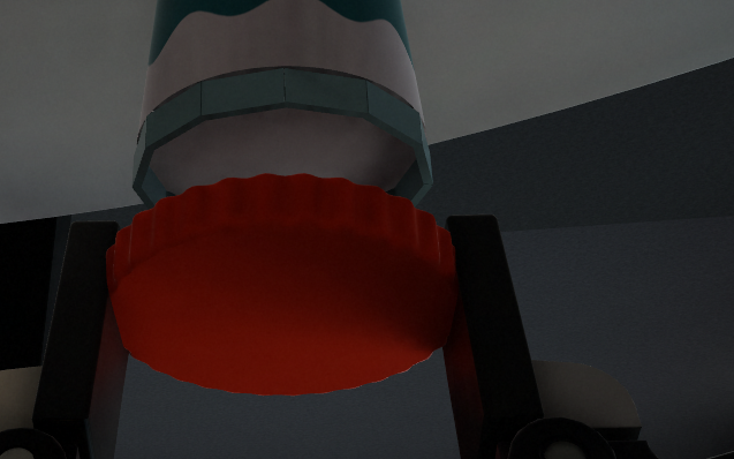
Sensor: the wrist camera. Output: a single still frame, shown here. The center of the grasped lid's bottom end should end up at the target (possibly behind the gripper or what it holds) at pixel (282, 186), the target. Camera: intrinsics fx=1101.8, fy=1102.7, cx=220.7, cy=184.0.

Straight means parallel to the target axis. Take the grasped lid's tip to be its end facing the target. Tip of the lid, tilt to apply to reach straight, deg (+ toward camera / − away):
5.9°
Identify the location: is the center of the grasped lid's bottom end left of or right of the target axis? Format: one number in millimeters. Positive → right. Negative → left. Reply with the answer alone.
-1
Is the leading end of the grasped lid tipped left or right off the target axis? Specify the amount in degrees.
0.2 degrees right
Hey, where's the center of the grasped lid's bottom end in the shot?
(280, 274)
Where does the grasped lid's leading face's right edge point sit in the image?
(459, 271)
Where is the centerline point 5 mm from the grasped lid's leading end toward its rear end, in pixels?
(281, 304)
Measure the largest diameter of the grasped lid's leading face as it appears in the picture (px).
357
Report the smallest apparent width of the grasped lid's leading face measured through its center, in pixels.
184
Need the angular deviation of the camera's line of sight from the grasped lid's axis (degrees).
59.1
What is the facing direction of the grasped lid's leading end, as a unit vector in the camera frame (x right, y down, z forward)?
[0.02, -0.81, 0.58]
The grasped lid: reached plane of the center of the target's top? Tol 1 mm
No
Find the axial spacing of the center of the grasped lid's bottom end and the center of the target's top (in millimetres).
15
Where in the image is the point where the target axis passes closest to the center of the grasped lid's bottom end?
(284, 273)
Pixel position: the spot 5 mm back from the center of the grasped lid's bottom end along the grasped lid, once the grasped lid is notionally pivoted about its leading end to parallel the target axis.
(281, 305)
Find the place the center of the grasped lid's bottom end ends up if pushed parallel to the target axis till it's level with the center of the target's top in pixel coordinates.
(278, 187)
